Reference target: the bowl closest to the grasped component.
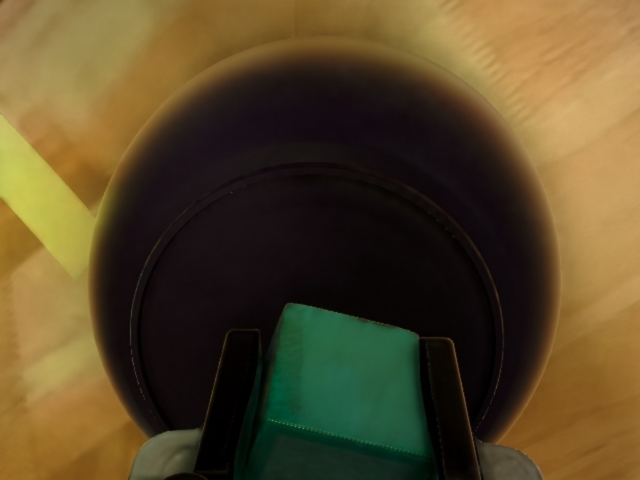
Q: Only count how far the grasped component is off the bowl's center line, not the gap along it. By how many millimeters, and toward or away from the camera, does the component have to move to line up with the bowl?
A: 11.9 mm away from the camera.
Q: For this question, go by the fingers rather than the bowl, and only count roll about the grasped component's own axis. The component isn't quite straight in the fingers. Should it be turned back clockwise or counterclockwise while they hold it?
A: It should be turned back counterclockwise, 16 degrees.
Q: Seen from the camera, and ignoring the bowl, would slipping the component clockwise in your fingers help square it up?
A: No
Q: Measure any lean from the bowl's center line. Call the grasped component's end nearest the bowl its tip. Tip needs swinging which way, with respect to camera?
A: Away from the camera.
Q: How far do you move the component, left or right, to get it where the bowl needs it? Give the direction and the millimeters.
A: 6.4 mm left
